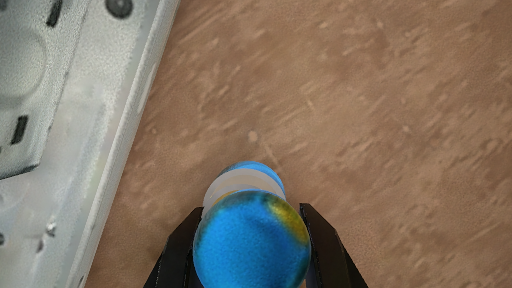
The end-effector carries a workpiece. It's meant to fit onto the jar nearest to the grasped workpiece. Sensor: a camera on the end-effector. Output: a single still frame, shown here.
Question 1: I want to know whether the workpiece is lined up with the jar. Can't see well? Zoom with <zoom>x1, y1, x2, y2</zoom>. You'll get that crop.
<zoom>160, 98, 350, 288</zoom>
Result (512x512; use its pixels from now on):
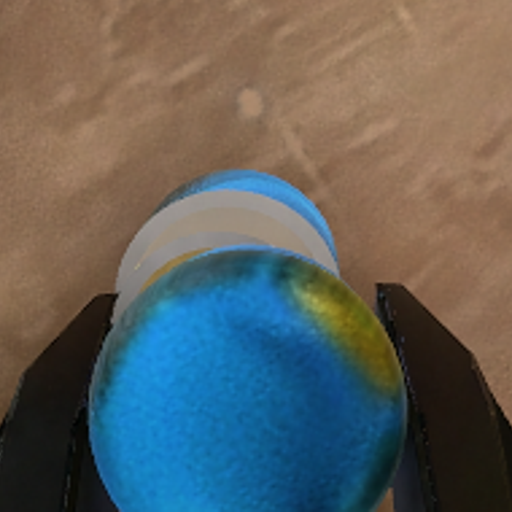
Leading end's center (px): (250, 384)
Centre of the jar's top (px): (219, 339)
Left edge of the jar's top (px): (110, 318)
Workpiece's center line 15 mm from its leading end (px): (247, 408)
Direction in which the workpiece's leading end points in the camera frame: [0.01, 0.07, 1.00]
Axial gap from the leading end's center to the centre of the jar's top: 4 mm
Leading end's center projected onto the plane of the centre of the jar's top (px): (251, 372)
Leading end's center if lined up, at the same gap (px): (216, 349)
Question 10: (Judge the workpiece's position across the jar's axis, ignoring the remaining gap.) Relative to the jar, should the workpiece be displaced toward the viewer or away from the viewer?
Toward the viewer
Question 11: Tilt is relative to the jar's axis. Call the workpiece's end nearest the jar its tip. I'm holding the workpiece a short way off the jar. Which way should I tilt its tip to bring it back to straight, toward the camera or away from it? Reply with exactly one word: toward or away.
toward
